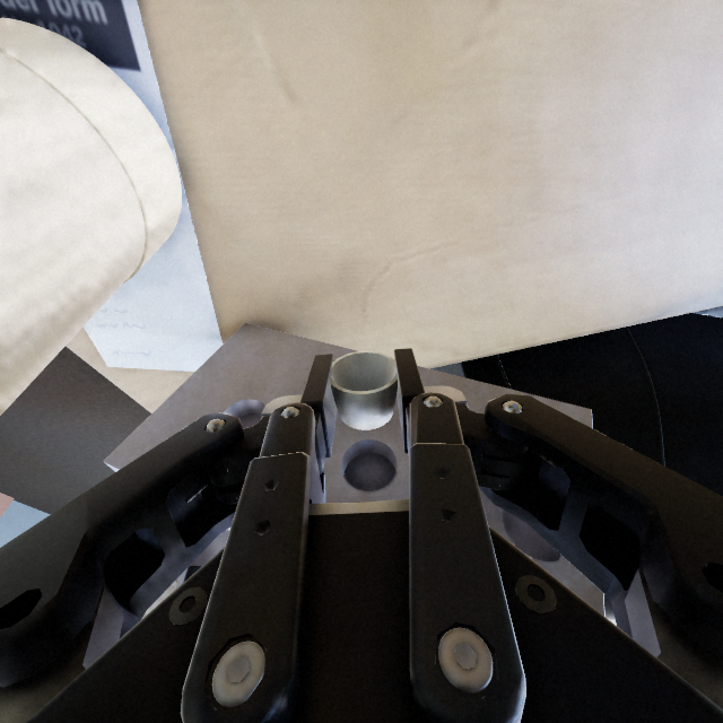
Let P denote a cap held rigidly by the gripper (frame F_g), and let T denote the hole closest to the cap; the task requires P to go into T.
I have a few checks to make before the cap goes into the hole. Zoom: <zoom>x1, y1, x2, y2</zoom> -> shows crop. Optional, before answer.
<zoom>260, 310, 480, 530</zoom>
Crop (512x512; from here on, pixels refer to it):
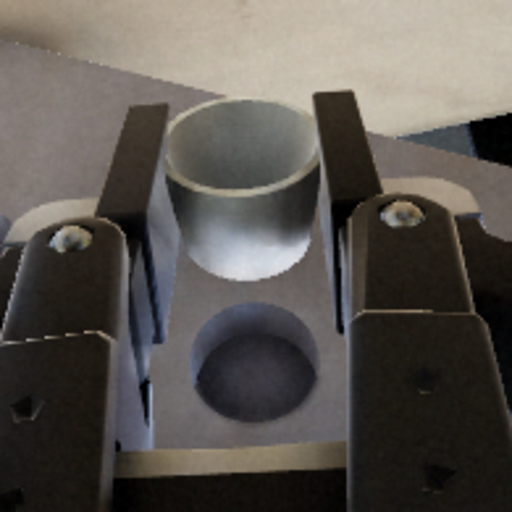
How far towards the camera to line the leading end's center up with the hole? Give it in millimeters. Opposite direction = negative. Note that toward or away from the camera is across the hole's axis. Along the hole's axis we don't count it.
+5.6
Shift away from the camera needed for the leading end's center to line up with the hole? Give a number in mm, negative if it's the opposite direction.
-5.6
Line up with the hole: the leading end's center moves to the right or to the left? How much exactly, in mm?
left, 0.6 mm
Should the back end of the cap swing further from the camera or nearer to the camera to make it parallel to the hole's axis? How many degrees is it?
nearer, 10.7 degrees
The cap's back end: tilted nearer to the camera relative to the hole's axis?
no
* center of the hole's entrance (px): [254, 359]
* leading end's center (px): [247, 237]
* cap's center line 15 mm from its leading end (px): [242, 167]
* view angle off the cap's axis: 47.2 degrees
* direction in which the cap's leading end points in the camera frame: [0.06, 0.82, 0.56]
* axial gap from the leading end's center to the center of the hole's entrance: 32.0 mm
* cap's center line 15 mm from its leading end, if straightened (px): [243, 179]
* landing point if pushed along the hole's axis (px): [255, 332]
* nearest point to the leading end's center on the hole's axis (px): [246, 264]
